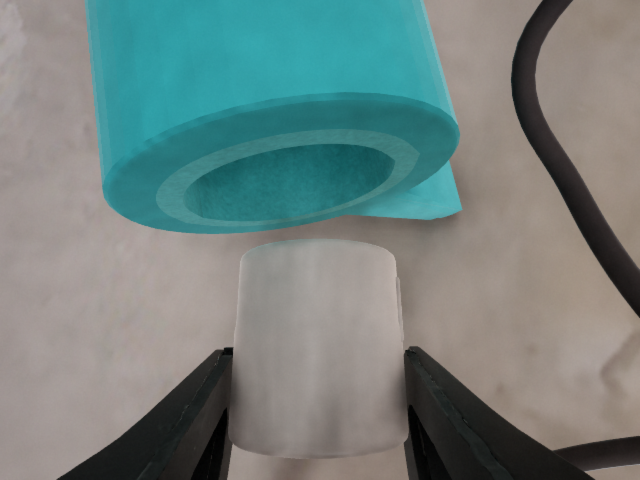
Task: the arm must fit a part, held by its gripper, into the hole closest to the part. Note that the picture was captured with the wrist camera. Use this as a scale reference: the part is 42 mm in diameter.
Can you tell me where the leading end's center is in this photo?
(318,260)
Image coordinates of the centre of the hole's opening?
(291,191)
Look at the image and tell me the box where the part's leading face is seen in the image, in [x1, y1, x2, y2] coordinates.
[240, 237, 395, 276]
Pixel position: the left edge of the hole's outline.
(188,210)
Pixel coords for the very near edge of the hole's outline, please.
(280,148)
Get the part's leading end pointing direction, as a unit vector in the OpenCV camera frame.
[0.00, -0.95, 0.30]
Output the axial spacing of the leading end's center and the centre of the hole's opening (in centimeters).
1.36
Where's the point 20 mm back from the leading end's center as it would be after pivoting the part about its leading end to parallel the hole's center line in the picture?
(332,334)
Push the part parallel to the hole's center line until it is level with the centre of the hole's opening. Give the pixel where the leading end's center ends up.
(308,212)
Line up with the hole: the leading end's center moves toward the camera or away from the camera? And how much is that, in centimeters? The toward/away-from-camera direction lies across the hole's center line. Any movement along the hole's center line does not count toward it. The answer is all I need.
2.15 cm toward
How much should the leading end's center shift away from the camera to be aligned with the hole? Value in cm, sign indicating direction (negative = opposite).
-2.15
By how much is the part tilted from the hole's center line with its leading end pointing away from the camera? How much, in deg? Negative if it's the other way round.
7.8
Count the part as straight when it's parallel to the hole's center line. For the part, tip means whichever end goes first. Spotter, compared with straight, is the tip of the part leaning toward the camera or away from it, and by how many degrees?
Away from the camera, 7.8°
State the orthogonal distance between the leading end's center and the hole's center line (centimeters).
2.17
